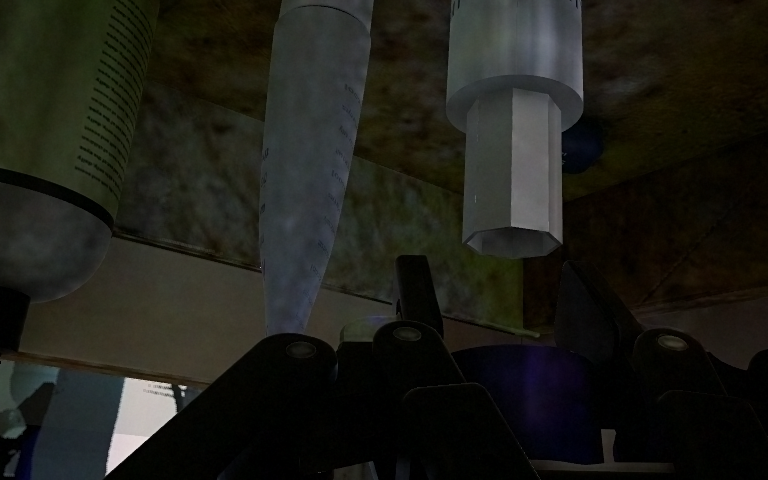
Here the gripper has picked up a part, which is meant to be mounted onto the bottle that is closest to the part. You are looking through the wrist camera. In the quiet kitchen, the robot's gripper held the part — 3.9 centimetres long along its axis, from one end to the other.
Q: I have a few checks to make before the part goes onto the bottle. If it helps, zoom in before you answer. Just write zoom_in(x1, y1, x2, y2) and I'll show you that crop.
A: zoom_in(380, 110, 730, 460)
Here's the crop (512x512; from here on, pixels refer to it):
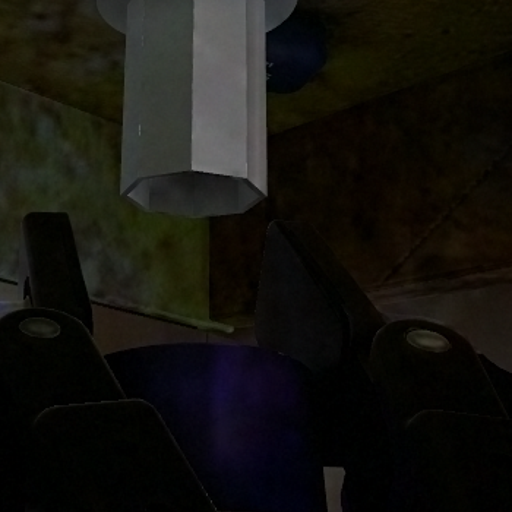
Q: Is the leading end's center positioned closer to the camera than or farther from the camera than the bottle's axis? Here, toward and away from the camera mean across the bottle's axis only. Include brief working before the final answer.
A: Leading end at (186, 383), bottle at (193, 195)
Gap along the axis ≈ 32.9 mm
Pushed straight on, it lands at (189, 169)
Its miss has a component of 26.3 px closer to the camera
Scale that way ≈ 2.15 px/mm
Offset = 26.3 / 2.15 = 12.2 mm
Answer: closer
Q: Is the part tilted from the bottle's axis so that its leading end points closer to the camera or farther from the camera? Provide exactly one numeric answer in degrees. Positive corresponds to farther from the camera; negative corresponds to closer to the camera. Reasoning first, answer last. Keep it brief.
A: If it were straight, the part would be seen about 81° from end-on
It's seen about 72° from end-on
Its rear end leans 81 - 72 = 9° closer to the camera, so its leading end points farther from the camera
Answer: 9
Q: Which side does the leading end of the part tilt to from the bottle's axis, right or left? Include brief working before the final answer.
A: Leading end at (186, 383)
10 mm back along its center line: (191, 452)
If it were straight, that would be at (185, 454)
The difference has a component of 5.5 px right
At about 7.25 px/mm, that's 5.5 / 7.25 = 0.8 mm
Its rear end leans asin(0.8 / 10) = 5° that way, so its leading end points left
Answer: left
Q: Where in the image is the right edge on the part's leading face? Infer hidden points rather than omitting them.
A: (312, 379)
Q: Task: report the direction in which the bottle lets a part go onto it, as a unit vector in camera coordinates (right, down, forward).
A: [0.07, -0.94, 0.33]
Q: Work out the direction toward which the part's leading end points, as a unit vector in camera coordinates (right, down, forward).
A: [0.02, -0.88, 0.47]
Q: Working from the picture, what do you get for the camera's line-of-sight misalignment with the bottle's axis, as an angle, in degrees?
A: 71
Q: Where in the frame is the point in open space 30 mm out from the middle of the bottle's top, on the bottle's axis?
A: (190, 377)
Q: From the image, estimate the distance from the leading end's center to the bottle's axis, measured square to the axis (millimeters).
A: 12.3
